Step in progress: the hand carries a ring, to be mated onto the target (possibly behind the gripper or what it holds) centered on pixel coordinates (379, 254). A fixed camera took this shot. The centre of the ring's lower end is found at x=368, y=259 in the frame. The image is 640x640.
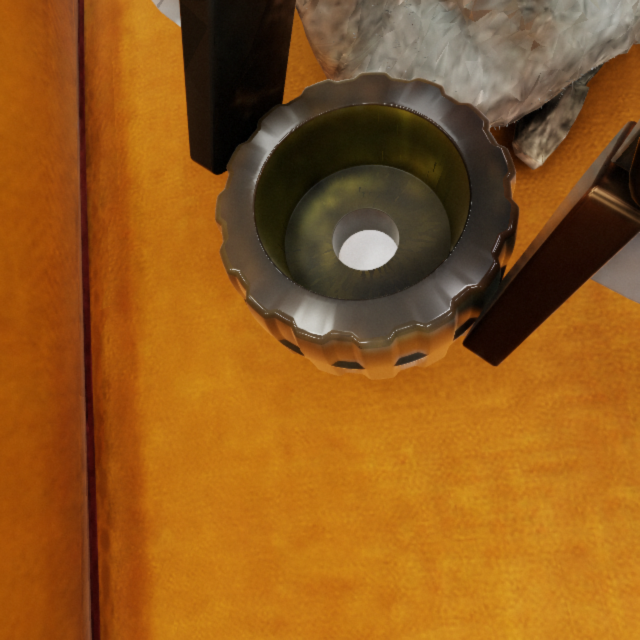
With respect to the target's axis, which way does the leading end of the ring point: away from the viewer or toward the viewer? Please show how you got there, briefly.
If it were straight, the ring would be seen about 20° from end-on
It's seen about 22° from end-on
Its back end leans 22 - 20 = 2° away from the viewer, so its leading end points toward the viewer
So: Toward

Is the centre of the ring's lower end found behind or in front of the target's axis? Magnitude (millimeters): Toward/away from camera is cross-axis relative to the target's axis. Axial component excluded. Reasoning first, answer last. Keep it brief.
Leading end at x=368, y=259, target at x=379, y=254
Gap along the axis ≈ 8.5 mm
Pushed straight on, it lands at x=370, y=269
Its miss has a component of 14.0 px toward the viewer
Scale that way ≈ 3.47 px/mm
Offset = 14.0 / 3.47 = 4.0 mm
So: 4.0 mm in front
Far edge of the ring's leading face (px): x=358, y=153
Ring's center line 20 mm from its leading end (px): x=362, y=223
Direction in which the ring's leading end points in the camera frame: [0.17, 0.25, 0.95]
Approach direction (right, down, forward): [0.15, 0.21, 0.97]
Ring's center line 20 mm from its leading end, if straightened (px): x=364, y=227
